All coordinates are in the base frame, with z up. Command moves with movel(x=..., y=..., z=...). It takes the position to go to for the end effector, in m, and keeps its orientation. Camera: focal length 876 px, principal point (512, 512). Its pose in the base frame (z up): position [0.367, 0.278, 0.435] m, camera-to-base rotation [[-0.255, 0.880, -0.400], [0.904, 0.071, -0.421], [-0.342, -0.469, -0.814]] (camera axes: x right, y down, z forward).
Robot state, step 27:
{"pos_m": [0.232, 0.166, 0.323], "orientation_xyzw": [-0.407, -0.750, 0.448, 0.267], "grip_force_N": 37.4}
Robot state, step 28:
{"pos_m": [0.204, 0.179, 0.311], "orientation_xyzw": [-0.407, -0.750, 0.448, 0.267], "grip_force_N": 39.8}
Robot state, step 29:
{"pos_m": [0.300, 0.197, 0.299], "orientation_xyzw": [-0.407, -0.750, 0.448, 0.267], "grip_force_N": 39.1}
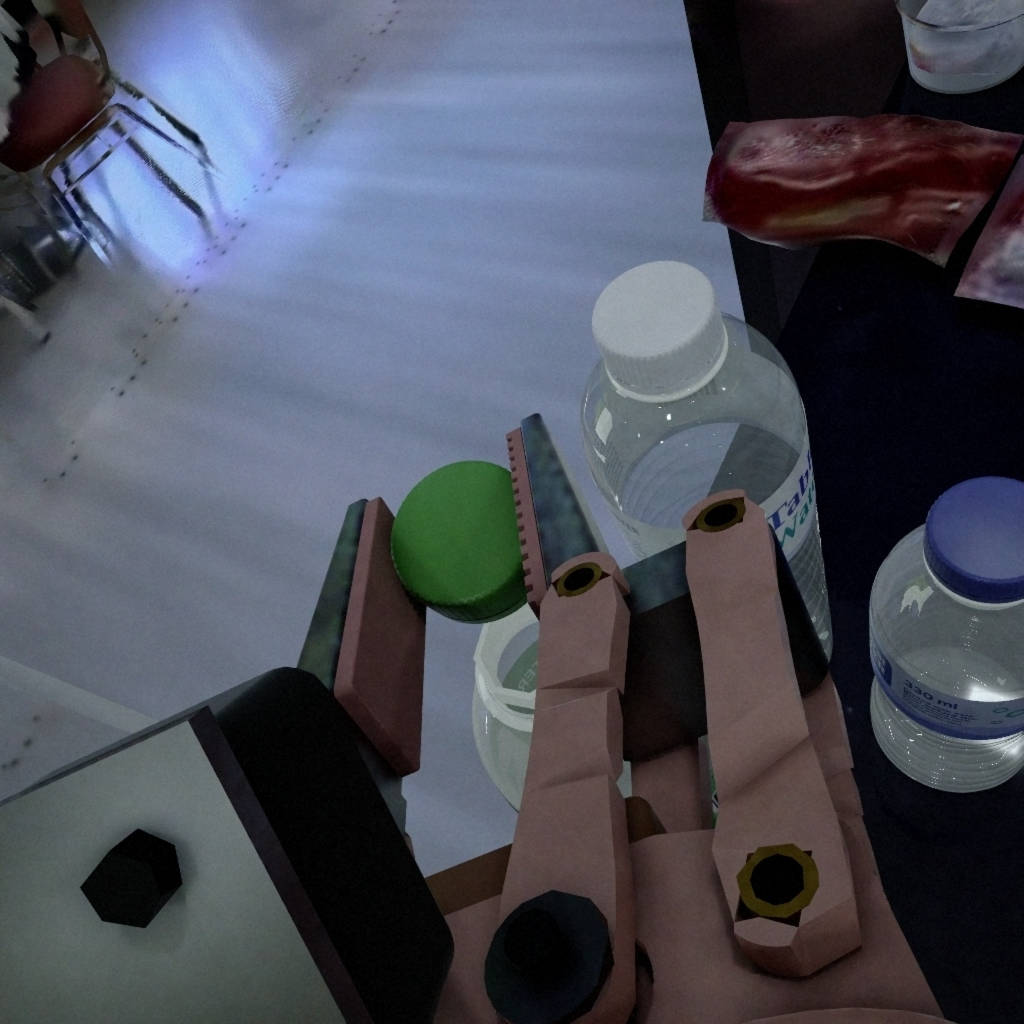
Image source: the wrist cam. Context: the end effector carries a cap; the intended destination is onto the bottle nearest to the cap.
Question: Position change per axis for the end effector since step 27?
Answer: [0.068, 0.031, -0.024]

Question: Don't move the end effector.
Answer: movel(x=0.300, y=0.197, z=0.299)
